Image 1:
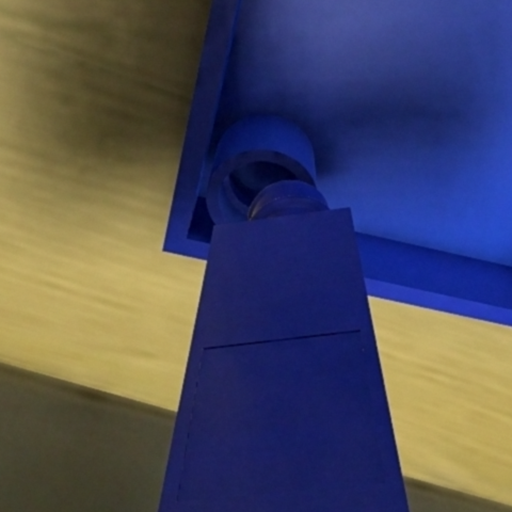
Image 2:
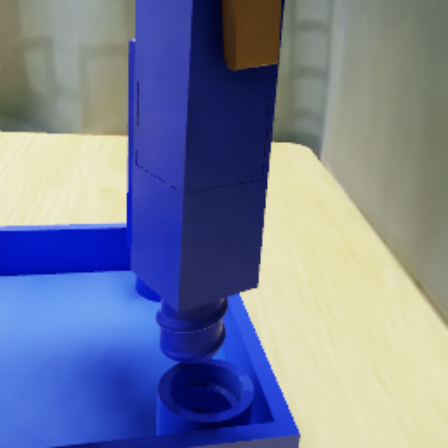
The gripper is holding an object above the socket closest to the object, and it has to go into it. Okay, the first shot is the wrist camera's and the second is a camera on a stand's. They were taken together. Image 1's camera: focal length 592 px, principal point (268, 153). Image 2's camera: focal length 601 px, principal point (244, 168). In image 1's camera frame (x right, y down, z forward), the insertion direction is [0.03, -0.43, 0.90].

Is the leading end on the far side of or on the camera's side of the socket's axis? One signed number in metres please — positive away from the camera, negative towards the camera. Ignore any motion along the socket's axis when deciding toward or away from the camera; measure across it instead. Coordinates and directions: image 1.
-0.003

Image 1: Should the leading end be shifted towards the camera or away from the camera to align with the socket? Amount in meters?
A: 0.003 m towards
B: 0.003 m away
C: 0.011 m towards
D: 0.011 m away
B
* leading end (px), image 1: (290, 212)
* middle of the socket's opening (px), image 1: (261, 200)
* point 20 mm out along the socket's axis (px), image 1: (258, 240)
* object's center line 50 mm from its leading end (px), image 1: (292, 354)
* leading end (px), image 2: (189, 346)
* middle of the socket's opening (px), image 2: (206, 387)
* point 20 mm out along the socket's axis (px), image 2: (209, 335)
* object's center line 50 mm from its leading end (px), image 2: (197, 205)
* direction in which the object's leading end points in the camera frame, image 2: [-0.08, 0.95, 0.31]
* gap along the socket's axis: 0.012 m
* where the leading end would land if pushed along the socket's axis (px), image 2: (188, 375)
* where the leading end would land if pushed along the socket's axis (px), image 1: (289, 190)

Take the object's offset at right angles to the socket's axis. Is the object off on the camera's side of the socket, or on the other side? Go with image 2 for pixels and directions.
the other side

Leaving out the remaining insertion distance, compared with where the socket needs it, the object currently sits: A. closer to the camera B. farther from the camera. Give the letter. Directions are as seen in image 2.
B
